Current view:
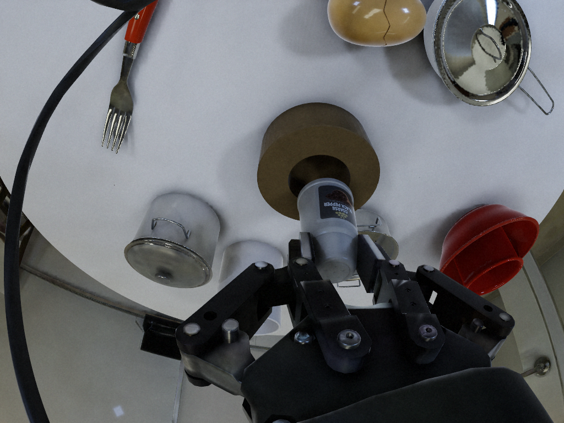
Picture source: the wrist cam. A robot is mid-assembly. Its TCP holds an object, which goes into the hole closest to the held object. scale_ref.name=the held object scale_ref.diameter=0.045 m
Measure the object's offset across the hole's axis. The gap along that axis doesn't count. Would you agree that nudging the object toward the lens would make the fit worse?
No
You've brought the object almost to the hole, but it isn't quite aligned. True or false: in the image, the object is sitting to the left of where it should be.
False
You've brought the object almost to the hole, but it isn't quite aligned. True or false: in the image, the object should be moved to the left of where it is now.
True
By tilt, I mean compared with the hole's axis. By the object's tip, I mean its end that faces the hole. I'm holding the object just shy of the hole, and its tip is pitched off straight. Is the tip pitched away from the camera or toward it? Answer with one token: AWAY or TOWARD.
AWAY
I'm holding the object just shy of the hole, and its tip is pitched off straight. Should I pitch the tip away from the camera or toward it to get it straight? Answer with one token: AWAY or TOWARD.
TOWARD
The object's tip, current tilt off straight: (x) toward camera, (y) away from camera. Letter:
y
